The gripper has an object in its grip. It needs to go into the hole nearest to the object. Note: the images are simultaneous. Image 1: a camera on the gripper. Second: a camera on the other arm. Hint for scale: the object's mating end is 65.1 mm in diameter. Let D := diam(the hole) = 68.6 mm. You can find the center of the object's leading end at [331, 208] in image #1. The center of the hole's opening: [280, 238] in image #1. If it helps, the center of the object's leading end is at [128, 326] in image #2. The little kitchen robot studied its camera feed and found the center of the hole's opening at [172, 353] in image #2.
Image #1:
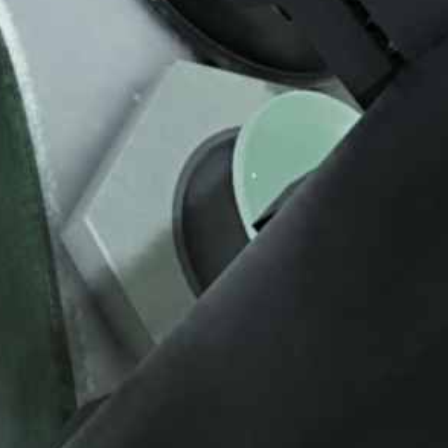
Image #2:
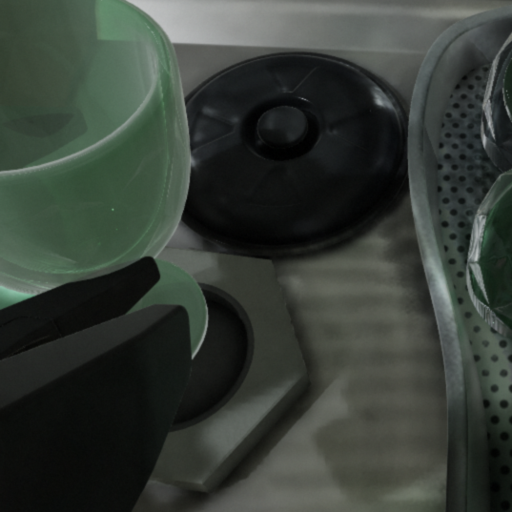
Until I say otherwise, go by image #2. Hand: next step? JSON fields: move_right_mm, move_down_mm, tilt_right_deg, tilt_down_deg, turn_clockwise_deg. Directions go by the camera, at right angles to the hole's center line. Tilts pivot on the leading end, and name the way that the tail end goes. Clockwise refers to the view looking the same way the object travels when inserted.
{"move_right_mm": 9.1, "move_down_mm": -1.3, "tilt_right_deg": -5, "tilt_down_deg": 4, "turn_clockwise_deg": 0}
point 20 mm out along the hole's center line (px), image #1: [321, 219]
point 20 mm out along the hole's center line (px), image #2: [160, 336]
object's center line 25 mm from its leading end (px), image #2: [116, 297]
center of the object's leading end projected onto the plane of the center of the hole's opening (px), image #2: [152, 355]
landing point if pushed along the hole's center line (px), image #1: [257, 244]
